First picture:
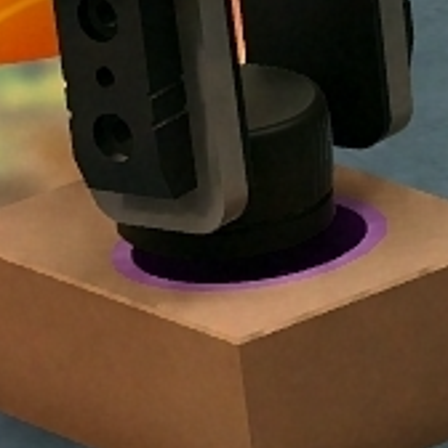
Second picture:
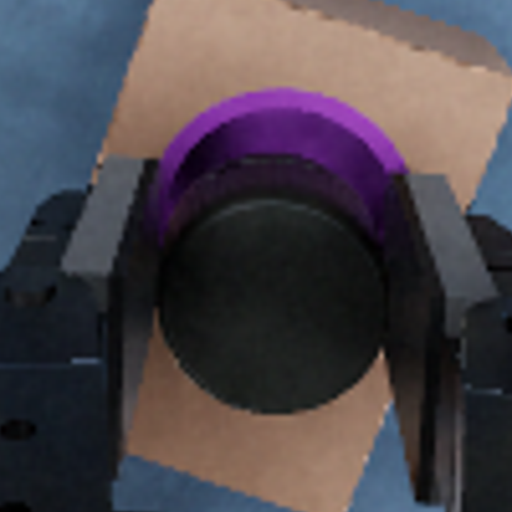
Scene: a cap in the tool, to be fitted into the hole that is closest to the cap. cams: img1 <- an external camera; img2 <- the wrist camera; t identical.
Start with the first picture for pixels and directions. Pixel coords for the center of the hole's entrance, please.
(249, 240)
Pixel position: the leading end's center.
(225, 219)
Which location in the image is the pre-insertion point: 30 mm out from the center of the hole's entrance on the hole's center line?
(221, 26)
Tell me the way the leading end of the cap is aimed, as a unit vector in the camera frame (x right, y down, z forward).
[0.09, 0.93, 0.36]
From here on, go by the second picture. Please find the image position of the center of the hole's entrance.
(281, 219)
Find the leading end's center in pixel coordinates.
(270, 256)
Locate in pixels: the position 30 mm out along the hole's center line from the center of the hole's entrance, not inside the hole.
(289, 325)
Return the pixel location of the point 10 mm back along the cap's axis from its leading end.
(272, 285)
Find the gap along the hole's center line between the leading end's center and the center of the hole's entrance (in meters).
0.0019
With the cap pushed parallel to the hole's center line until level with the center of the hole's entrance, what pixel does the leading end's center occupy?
(270, 250)
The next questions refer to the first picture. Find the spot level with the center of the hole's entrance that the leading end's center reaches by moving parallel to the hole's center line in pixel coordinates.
(227, 233)
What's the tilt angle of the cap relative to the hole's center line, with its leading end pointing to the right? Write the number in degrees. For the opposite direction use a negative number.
-2.6
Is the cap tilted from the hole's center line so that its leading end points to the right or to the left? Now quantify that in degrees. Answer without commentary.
2.6° left
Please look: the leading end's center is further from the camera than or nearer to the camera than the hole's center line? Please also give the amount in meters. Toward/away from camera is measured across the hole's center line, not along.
0.0038 m further
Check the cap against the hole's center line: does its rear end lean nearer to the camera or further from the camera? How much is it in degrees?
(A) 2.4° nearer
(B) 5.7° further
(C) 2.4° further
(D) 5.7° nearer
A
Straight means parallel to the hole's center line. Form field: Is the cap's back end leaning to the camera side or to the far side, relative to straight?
The back end leans 2.4° to the camera side.
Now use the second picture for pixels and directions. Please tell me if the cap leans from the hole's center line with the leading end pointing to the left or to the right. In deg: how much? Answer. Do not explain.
0.6° left
